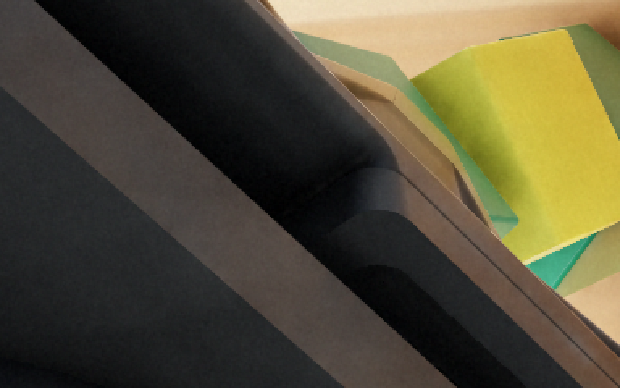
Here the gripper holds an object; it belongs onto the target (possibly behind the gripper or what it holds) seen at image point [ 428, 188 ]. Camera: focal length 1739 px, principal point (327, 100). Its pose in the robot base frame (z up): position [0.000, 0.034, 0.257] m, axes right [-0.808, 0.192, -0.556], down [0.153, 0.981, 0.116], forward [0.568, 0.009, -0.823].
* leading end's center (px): (379, 207)
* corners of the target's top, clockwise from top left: (305, 136), (468, 44), (562, 244), (389, 325)
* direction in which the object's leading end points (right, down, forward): [0.48, 0.10, 0.87]
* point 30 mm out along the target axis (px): (300, 227)
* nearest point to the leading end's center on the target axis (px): (409, 194)
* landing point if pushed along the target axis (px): (398, 201)

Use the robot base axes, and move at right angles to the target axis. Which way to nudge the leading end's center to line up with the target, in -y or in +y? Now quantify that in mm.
-y, 1 mm

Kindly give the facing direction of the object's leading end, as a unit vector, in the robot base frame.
[0.12, 0.19, -0.97]

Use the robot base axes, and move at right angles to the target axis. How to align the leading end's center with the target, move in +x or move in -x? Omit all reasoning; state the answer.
-x

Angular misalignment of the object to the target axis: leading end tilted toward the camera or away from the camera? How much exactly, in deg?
away, 9°

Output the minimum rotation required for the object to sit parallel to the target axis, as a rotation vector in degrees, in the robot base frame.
[-11, 7, 0]

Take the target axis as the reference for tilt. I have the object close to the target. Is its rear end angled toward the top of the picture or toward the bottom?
Top

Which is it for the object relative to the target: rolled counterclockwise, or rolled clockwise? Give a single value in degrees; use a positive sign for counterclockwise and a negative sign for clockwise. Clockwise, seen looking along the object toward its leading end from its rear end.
18

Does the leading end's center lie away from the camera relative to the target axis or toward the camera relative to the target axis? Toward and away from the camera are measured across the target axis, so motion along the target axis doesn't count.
away

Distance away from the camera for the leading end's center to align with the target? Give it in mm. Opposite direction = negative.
-5
